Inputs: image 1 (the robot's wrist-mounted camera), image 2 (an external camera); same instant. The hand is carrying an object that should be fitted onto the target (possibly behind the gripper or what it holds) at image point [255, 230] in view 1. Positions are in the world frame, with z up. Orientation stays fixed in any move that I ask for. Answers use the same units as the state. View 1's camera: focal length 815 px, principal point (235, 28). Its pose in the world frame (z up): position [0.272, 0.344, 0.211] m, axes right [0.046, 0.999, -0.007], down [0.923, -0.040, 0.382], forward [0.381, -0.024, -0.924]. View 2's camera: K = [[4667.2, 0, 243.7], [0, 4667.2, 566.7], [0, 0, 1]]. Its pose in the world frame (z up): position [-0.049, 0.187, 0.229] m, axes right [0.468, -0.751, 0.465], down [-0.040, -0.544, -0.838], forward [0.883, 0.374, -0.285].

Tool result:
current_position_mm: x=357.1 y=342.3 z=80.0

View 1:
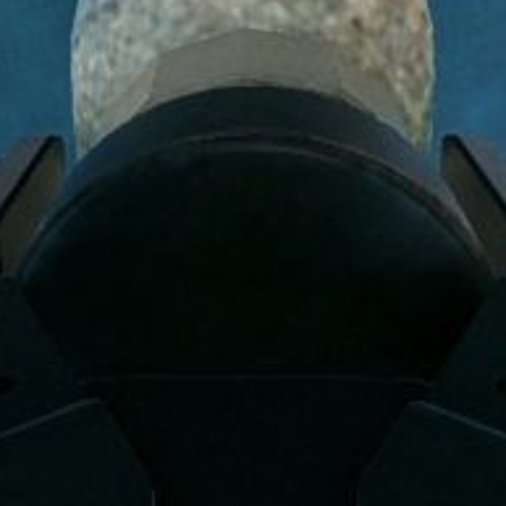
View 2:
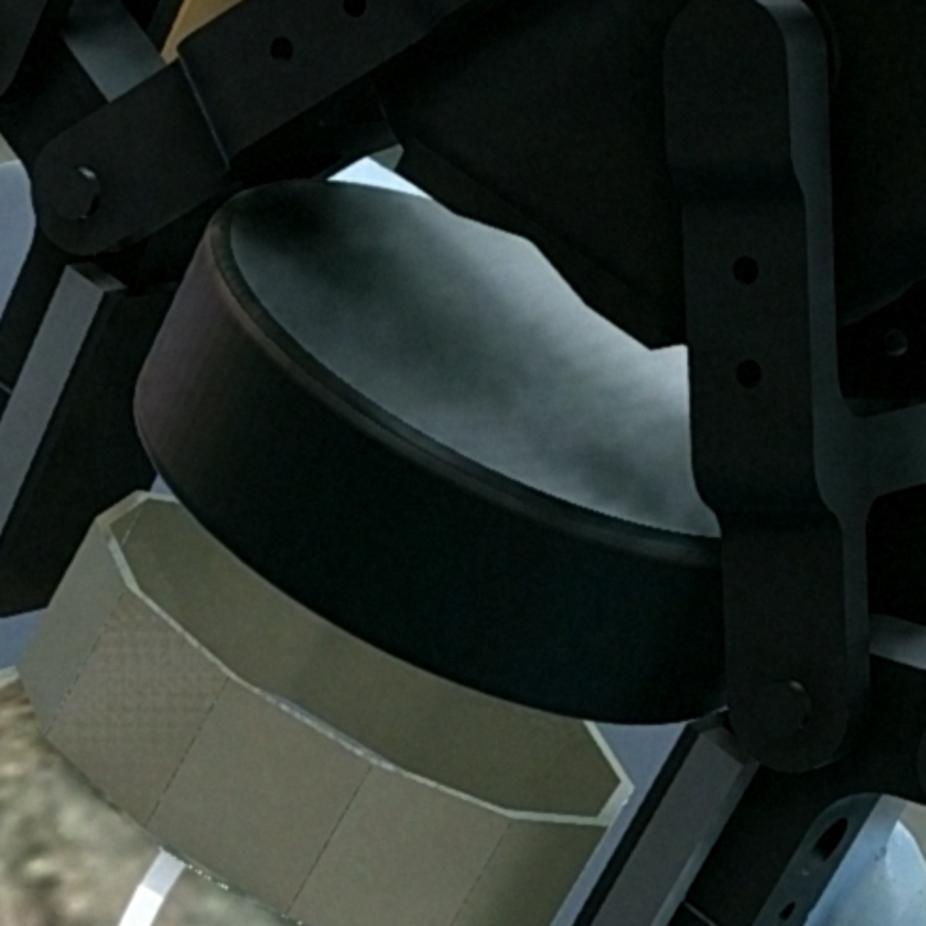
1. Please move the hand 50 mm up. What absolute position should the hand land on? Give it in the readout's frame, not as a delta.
x=357.1 y=342.3 z=130.0
